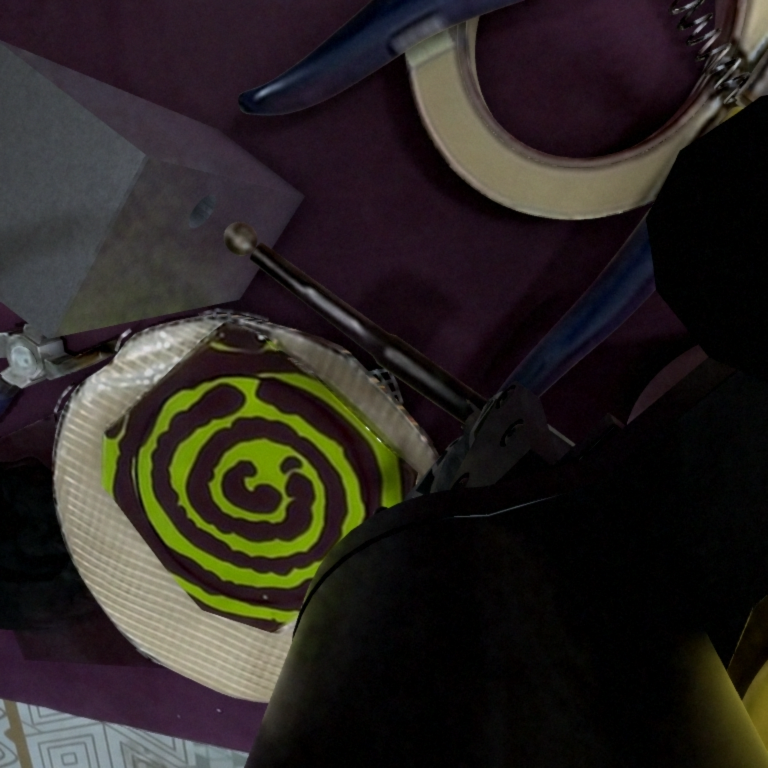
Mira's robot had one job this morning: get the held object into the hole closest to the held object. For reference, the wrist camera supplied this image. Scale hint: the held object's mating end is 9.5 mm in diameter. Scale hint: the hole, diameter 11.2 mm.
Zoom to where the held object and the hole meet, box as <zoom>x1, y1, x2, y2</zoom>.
<zoom>150, 140, 330, 320</zoom>
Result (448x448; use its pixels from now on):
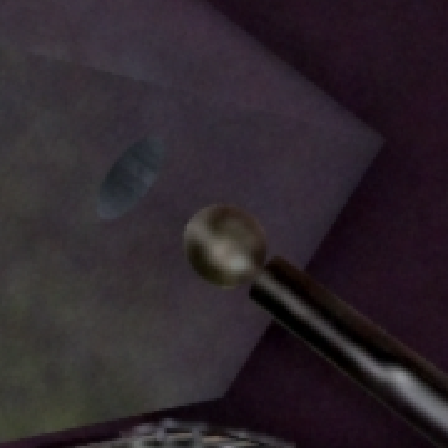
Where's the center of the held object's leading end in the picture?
(190,220)
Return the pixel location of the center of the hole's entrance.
(131,178)
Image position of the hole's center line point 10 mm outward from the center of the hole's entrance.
(200,232)
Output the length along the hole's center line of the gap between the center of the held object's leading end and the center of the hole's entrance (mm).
7.2 mm
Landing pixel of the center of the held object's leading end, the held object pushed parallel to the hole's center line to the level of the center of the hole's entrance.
(141,182)
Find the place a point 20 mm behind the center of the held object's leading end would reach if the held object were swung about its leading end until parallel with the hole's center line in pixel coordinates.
(327,325)
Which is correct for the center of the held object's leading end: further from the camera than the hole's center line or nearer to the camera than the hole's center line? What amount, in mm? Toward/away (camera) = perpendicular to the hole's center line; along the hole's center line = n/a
further, 2.9 mm
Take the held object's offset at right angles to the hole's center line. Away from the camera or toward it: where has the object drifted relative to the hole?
Away from it
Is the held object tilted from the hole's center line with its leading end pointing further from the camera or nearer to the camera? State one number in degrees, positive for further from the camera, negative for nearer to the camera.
-12
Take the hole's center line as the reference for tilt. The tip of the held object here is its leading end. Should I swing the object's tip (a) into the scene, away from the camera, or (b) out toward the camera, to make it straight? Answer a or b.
a
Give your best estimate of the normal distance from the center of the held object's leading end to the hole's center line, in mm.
2.9 mm
